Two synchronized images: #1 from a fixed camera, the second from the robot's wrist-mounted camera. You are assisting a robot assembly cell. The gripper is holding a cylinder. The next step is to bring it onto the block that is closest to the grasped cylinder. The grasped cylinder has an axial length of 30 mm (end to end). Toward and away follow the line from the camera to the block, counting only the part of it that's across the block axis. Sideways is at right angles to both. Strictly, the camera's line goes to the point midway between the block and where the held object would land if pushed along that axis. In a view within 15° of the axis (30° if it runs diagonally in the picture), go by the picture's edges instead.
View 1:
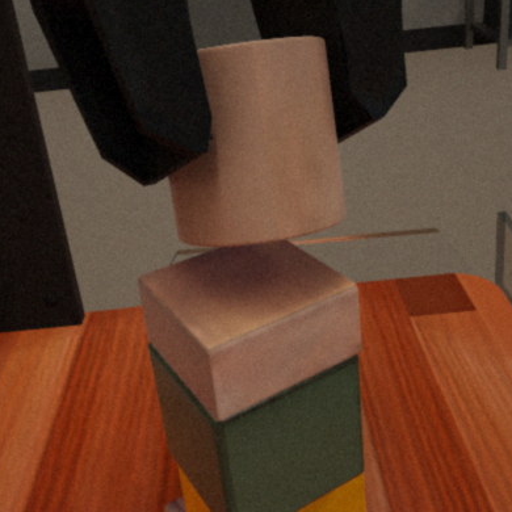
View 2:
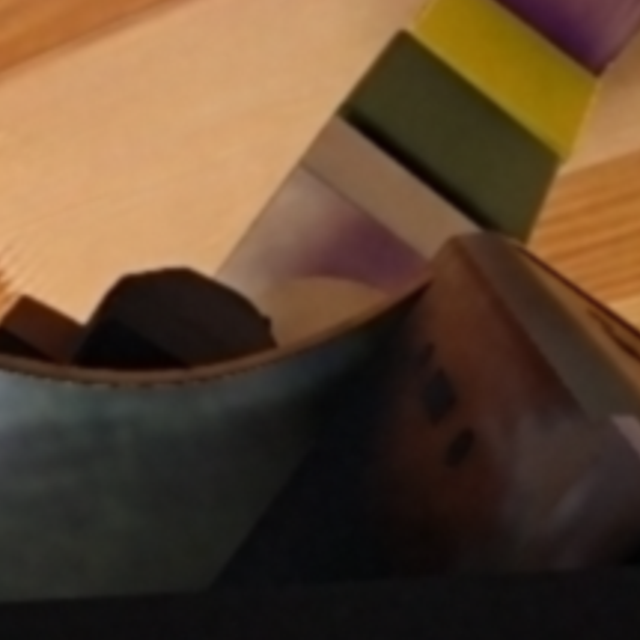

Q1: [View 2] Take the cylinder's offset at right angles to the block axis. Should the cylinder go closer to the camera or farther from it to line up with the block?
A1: Closer
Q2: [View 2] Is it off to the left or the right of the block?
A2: right
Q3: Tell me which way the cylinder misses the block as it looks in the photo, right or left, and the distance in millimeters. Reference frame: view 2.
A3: Right, 3 millimeters
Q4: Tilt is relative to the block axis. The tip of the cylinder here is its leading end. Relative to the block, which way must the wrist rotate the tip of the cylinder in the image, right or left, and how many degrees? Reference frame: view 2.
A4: Right, 8 degrees
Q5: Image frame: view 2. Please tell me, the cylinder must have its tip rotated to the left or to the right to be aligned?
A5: To the right.
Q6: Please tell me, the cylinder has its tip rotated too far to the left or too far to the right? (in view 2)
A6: Too far to the left.
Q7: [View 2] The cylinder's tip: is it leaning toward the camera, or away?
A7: away
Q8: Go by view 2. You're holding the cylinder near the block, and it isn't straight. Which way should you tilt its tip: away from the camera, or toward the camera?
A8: toward
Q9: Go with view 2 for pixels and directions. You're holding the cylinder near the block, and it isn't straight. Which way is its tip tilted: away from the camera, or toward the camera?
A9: away
